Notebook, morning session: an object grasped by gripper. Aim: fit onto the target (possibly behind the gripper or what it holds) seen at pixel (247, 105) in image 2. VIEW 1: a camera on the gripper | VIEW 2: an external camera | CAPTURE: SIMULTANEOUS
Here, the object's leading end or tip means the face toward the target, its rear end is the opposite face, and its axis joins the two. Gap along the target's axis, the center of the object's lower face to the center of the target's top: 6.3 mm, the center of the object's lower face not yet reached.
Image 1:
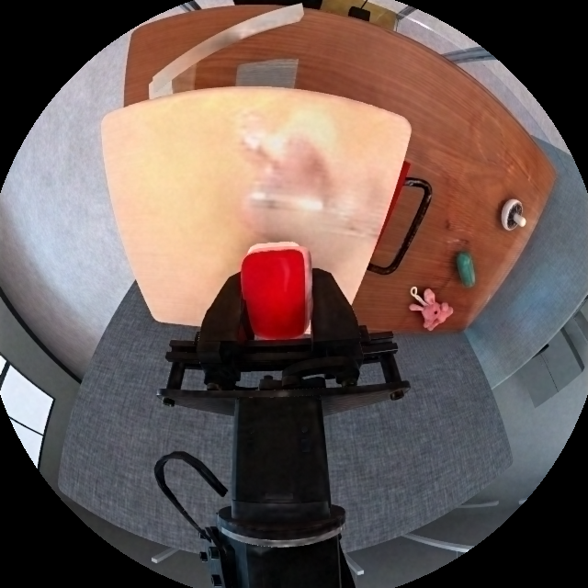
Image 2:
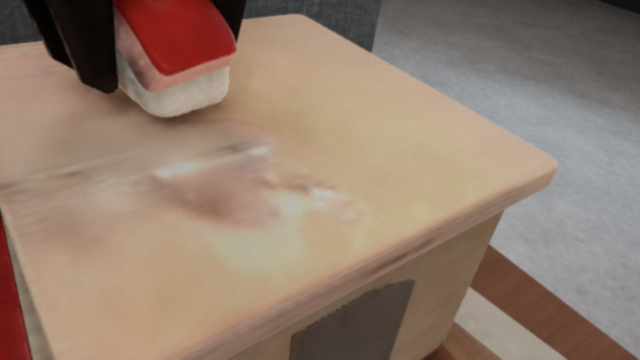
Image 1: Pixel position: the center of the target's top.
(236, 241)

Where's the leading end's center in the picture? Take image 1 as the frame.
(277, 279)

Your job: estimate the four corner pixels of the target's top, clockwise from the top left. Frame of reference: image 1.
(99, 115), (415, 121), (338, 335), (154, 322)

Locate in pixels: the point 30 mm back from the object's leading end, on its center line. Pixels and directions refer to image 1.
(276, 317)

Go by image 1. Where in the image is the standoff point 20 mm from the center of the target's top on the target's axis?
(228, 263)

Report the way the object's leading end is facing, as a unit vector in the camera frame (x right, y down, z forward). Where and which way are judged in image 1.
[-0.04, -0.62, 0.78]

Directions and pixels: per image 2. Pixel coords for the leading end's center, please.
(156, 77)

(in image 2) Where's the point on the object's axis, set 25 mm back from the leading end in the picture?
(153, 3)

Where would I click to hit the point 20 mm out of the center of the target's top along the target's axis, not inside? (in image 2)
(248, 49)

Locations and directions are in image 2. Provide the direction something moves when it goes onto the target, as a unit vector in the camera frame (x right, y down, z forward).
[-0.12, 0.80, 0.59]

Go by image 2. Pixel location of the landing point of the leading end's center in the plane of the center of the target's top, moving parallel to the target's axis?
(157, 94)

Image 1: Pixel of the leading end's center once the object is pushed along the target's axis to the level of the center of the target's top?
(278, 272)

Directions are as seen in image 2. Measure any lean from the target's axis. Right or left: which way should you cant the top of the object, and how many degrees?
Left, 3 degrees

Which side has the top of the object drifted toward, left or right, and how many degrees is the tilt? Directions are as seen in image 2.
Right, 3°

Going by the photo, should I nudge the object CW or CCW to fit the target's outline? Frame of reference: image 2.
Nudge it 9° CW.

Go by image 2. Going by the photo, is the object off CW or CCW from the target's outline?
It's off 9° CCW.

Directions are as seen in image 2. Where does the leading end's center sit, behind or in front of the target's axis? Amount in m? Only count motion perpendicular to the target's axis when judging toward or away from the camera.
Behind, 0.007 m

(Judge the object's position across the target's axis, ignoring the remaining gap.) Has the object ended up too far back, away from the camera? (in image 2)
Yes

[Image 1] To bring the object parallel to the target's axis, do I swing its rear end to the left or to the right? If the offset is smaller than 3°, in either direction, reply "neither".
neither

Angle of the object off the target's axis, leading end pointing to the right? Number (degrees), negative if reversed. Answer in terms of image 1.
1

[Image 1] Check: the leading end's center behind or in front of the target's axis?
Behind

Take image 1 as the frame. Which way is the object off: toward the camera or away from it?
Away from the camera, 16 mm.
